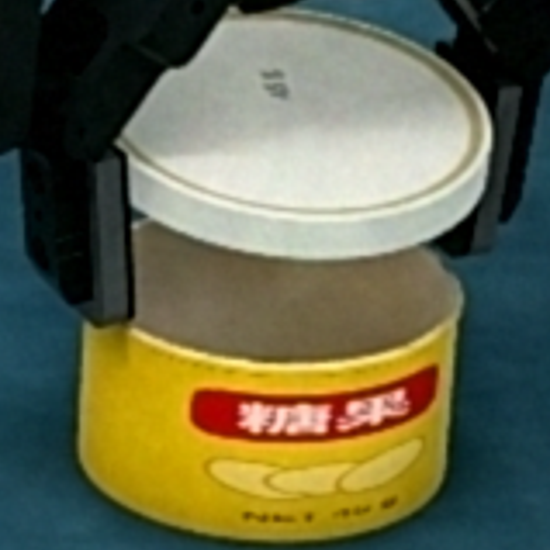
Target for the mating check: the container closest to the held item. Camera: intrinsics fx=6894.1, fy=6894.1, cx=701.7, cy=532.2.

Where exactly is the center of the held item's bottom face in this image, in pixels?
[286, 150]
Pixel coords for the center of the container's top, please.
[272, 282]
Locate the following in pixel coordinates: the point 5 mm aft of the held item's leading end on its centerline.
[289, 127]
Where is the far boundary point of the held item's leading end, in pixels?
[293, 49]
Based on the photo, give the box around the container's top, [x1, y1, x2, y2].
[82, 201, 462, 367]
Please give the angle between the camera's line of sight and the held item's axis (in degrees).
59
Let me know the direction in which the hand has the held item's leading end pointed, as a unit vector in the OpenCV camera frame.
[-0.14, 0.82, 0.56]
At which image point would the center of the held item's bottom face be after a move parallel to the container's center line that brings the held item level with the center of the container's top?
[277, 284]
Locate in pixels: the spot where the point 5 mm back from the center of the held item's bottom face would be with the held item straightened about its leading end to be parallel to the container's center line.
[287, 126]
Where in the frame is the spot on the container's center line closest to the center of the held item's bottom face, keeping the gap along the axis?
[281, 148]
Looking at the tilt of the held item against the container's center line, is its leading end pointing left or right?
Left
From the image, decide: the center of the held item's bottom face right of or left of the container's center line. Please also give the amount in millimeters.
0.8 mm right
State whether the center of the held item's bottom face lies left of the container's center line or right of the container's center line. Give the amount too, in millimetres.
0.8 mm right
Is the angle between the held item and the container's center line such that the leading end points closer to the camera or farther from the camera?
Farther
